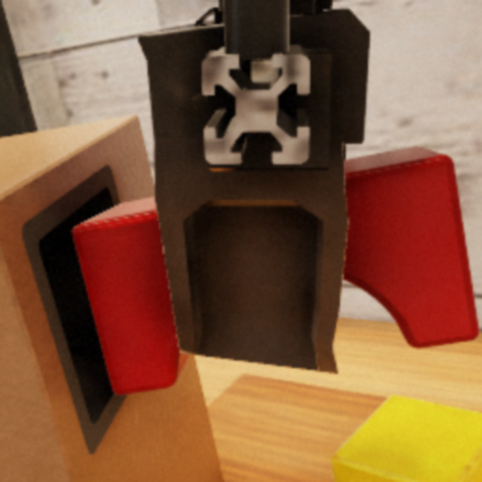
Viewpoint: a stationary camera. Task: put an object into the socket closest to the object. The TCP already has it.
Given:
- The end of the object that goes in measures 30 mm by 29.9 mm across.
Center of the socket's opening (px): (101, 297)
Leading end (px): (114, 292)
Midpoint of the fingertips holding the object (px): (269, 309)
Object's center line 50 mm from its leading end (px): (385, 242)
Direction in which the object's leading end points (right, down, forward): [-0.97, 0.18, 0.13]
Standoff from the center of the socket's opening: 2.7 mm
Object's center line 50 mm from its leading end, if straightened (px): (389, 260)
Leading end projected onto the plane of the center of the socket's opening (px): (101, 294)

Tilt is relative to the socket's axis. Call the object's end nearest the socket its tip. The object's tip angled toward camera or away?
toward

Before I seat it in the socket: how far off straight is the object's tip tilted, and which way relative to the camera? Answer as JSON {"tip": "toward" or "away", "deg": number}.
{"tip": "toward", "deg": 4}

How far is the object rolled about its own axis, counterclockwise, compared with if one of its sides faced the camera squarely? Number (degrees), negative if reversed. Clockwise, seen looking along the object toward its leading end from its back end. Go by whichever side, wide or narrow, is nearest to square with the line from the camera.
+11

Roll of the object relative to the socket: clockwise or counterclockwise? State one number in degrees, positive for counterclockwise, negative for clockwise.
-9

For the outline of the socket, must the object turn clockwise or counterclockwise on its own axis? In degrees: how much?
Counterclockwise, 9°
